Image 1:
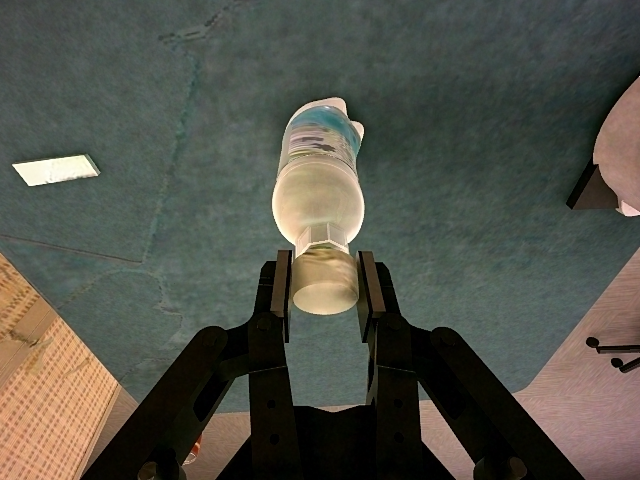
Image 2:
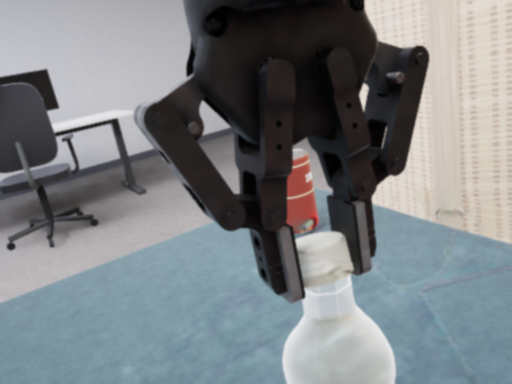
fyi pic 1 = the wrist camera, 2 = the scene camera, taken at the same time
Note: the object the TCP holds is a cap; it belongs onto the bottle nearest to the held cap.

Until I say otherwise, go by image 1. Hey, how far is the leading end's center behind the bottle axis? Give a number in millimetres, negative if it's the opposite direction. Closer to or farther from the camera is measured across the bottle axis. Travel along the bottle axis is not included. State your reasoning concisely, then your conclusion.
Image 1: leading end at (324, 268), bottle at (324, 260)
Image 2: leading end at (321, 274), bottle at (325, 281)
Let g be the gap along the axis, d the offset away from image 1's camera, and s the offset to the right in image 1
s ≈ -0.1 mm
In image 1 it looks 4.1 mm out along the axis: 0.69 g + 0.72 d = 4.1
In image 2 it looks -1.5 mm across the axis (right is positive): -0.54 d - 0.84 s = -1.5
Solving: g = 2.9 mm, d = 2.9 mm
Answer: 2.9
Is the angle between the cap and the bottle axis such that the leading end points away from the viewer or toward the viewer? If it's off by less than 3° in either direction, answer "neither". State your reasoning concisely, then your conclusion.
If it were straight, the cap would be seen about 45° from end-on
It's seen about 56° from end-on
Its rear end leans 56 - 45 = 11° away from the viewer, so its leading end points toward the viewer
Answer: Toward
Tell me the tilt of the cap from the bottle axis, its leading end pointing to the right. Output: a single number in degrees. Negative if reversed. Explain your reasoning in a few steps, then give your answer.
Leading end at (324, 268)
10 mm back along its center line: (324, 286)
If it were straight, that would be at (325, 284)
The difference has a component of 0.6 px to the left
At about 2.17 px/mm, that's 0.6 / 2.17 = 0.3 mm
Its rear end leans asin(0.3 / 10) = 2° that way, so its leading end points to the right
Answer: 2
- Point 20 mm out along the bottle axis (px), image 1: (325, 291)
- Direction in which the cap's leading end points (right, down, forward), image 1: [-0.01, -0.77, 0.63]
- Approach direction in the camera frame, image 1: [-0.03, -0.65, 0.76]
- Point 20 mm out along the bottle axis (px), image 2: (319, 244)
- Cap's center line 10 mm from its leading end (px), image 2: (316, 254)
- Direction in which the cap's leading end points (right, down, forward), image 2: [0.25, 0.96, 0.12]
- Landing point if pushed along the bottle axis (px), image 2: (321, 279)
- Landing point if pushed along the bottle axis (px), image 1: (324, 264)
